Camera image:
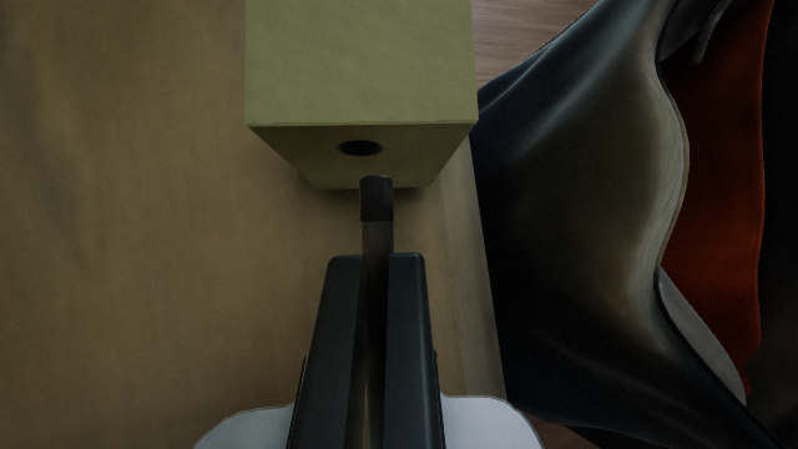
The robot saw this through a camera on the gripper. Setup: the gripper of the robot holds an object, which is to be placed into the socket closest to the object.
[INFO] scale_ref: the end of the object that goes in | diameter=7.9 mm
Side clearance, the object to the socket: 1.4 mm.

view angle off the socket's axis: 69.7°
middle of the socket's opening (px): (360, 148)
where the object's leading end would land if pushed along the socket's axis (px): (374, 138)
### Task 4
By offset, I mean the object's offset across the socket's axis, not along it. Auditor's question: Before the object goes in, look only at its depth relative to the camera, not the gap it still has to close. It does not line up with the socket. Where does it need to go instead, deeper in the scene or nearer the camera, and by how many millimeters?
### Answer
Deeper in the scene, 6 mm
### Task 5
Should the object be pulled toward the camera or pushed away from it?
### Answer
pushed
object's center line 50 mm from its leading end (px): (382, 384)
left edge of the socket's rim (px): (339, 148)
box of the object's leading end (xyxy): [358, 174, 392, 178]
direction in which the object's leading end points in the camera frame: [-0.03, -1.00, -0.05]
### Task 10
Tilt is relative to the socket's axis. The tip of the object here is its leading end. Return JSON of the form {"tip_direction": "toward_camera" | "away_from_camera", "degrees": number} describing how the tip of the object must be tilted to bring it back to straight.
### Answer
{"tip_direction": "away_from_camera", "degrees": 7.9}
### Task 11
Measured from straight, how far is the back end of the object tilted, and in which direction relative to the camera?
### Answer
7.9°, away from the camera
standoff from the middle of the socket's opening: 9 mm
